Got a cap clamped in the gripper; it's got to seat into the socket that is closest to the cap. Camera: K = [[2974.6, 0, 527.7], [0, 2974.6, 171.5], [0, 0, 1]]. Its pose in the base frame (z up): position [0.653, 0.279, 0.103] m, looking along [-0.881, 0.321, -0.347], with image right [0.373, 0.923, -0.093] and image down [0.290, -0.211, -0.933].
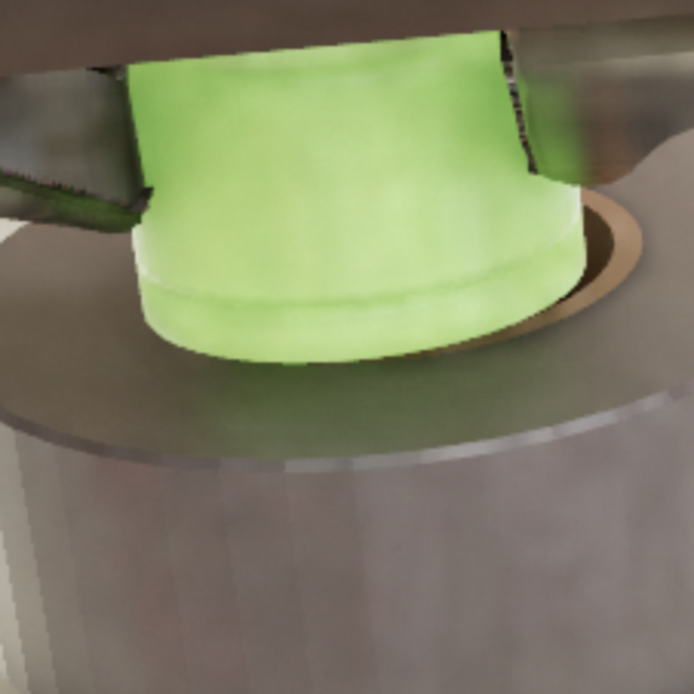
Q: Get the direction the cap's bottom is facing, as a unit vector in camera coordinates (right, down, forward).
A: [0.10, 0.95, 0.30]

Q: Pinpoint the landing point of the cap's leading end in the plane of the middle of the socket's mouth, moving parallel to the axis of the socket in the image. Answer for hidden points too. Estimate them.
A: (373, 350)

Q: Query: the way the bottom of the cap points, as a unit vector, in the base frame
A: [0.04, -0.01, -1.00]

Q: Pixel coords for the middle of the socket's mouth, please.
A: (393, 260)

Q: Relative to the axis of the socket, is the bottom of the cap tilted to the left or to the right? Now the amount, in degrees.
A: 0°

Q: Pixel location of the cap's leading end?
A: (365, 286)

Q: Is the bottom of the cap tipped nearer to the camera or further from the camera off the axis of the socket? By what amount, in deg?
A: nearer, 3°

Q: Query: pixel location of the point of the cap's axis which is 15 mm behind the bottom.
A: (339, 70)

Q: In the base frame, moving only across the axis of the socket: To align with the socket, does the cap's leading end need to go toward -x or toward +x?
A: -x

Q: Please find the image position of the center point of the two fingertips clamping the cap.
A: (354, 123)

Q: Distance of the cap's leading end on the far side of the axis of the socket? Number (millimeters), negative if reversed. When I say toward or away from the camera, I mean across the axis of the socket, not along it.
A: -16

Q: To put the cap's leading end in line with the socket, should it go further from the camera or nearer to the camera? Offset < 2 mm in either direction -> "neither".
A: further

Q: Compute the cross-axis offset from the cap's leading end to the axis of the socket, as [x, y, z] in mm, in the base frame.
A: [-14.7, 6.6, 0.0]

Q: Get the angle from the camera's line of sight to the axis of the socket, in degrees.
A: 68°

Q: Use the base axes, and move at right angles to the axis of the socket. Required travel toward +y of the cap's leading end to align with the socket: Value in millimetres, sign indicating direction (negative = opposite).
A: 7

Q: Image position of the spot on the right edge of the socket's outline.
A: (613, 233)

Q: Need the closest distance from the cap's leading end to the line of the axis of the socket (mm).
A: 16 mm
